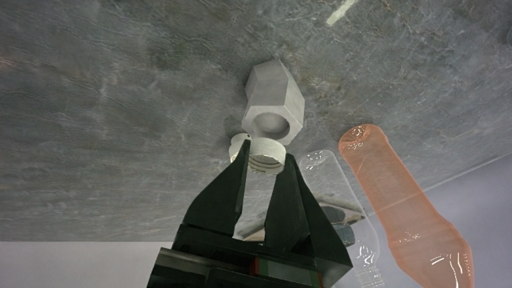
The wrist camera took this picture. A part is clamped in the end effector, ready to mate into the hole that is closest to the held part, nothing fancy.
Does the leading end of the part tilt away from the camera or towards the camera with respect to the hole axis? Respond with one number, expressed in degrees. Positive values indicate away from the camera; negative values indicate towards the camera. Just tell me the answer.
-7

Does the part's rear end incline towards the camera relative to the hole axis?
No
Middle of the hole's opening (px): (270, 127)
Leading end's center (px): (265, 148)
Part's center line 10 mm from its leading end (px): (263, 160)
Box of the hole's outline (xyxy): [251, 112, 289, 140]
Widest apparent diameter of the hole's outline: 39 px
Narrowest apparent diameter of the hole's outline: 27 px
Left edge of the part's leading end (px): (245, 144)
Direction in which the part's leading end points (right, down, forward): [0.18, -0.83, 0.53]
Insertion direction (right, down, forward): [0.19, -0.75, 0.63]
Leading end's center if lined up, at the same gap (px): (266, 148)
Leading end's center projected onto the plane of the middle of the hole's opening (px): (270, 127)
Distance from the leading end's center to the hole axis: 0.0 cm
